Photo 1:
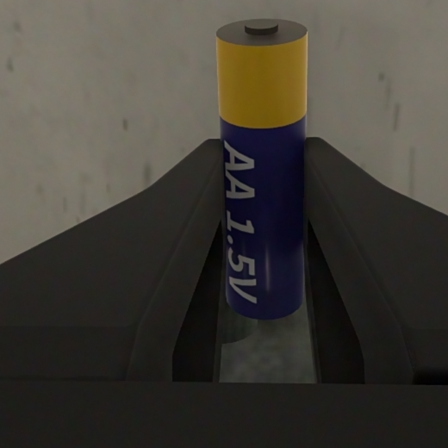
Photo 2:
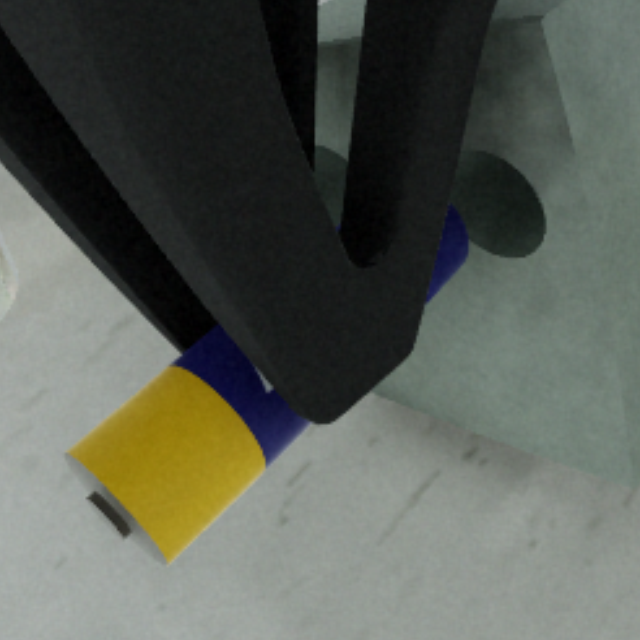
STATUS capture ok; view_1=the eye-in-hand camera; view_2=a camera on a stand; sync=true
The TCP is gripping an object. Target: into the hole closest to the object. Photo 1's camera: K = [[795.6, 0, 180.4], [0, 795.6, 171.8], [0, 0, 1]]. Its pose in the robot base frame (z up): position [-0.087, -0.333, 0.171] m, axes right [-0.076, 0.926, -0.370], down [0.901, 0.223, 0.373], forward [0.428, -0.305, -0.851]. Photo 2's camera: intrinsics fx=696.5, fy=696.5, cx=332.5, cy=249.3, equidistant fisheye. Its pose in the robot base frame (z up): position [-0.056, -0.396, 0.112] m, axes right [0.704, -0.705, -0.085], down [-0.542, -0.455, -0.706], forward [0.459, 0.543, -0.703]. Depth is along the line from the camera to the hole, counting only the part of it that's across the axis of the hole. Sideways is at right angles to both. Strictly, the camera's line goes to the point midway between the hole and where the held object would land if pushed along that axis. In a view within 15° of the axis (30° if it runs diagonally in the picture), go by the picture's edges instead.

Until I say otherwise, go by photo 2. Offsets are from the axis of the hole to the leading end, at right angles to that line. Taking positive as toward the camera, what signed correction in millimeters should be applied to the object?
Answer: +8 mm
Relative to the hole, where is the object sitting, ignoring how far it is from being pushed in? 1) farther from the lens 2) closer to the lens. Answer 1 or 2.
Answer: 1
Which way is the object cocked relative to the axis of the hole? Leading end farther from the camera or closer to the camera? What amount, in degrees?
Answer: farther, 6°
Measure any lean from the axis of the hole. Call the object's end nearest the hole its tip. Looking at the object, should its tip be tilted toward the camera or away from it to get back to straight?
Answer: toward
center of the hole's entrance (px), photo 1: [215, 318]
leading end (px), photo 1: [264, 297]
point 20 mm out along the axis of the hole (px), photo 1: [221, 217]
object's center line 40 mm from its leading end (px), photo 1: [262, 84]
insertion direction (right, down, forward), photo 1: [-0.03, 0.91, 0.41]
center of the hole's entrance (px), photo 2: [490, 205]
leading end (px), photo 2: [422, 226]
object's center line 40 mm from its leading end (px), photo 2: [180, 451]
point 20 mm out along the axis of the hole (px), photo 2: [380, 312]
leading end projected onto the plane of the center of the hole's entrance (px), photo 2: [438, 211]
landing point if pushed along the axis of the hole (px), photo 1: [263, 313]
